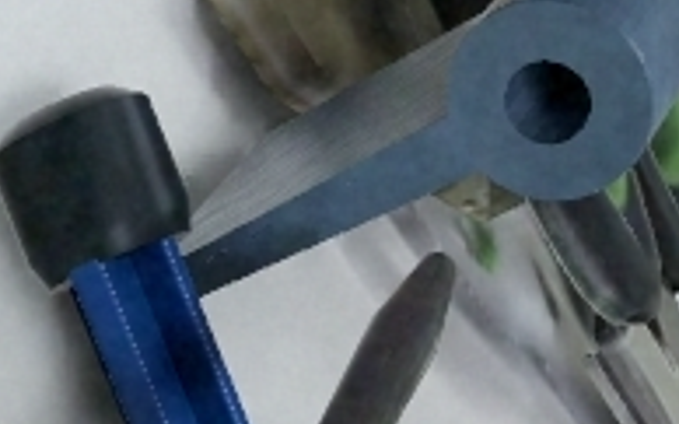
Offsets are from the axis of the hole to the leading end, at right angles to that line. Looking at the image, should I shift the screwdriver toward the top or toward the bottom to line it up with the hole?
Shift it toward the top of the image.
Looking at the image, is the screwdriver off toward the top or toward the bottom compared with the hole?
It's off toward the bottom of the image.
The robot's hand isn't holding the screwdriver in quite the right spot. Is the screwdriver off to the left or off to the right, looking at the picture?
It's off to the left.
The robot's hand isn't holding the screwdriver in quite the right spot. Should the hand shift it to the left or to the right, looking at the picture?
It should shift it to the right.
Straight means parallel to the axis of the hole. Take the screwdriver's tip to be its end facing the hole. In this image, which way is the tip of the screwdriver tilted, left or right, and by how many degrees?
Left, 2 degrees
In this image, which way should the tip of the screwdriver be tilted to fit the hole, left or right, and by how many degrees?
Right, 2 degrees
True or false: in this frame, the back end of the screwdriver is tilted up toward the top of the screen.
False
